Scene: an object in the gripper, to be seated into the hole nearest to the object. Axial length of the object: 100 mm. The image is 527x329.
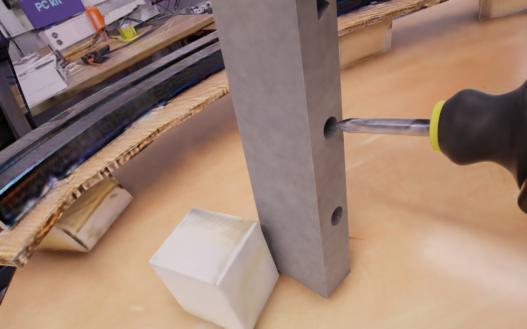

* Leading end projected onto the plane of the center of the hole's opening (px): (326, 122)
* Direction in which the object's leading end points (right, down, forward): [-0.73, -0.11, 0.67]
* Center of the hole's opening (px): (330, 128)
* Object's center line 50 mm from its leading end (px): (482, 130)
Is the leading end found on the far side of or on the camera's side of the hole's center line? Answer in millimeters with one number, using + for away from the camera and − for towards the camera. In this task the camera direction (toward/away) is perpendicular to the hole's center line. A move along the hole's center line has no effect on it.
-4.1
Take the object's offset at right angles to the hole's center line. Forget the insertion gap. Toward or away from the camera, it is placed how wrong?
Too much toward the camera
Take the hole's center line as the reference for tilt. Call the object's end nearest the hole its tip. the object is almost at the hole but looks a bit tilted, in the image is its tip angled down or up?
its tip is angled down.
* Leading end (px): (336, 124)
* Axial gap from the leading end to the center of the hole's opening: 4.9 mm
